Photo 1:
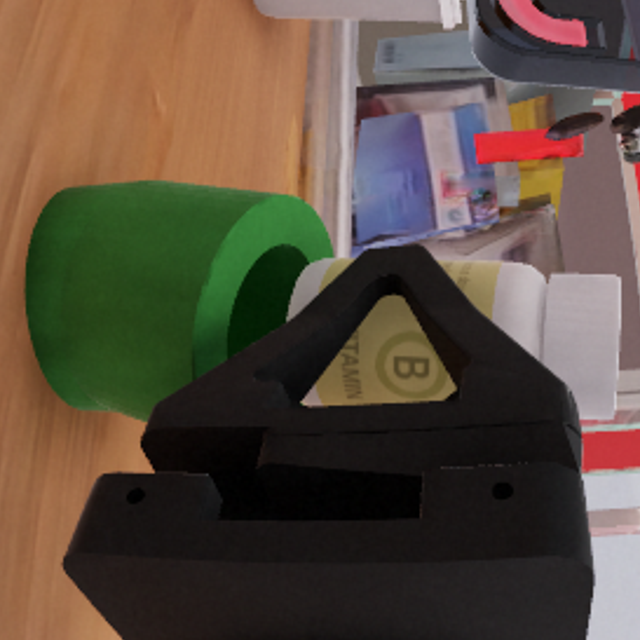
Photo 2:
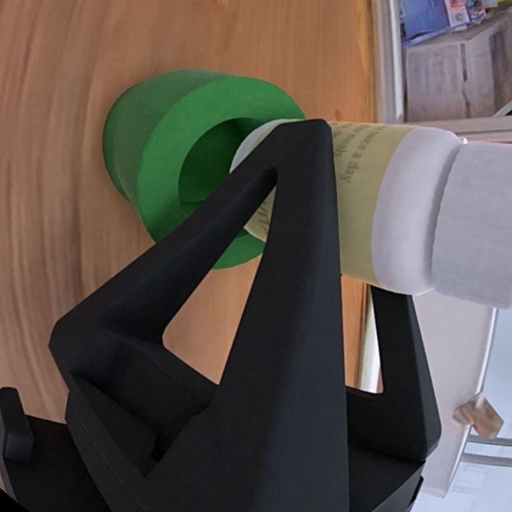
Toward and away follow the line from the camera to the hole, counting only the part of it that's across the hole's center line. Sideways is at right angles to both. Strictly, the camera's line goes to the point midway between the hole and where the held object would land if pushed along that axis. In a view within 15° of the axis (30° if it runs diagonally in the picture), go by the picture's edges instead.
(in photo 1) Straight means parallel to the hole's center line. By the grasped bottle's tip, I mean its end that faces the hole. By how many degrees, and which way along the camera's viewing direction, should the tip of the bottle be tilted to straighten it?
6° away from the camera
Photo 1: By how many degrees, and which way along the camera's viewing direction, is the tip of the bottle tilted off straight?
6° toward the camera
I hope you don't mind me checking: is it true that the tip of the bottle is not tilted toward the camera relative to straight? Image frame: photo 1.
No
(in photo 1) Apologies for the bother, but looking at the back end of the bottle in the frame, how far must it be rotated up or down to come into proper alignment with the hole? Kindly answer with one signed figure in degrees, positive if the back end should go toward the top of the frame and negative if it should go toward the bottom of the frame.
-8°
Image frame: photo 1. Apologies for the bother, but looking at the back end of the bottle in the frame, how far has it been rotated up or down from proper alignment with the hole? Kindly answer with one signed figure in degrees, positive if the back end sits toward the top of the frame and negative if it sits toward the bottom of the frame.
+8°
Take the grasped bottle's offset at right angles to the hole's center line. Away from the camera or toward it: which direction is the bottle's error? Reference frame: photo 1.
Away from the camera.
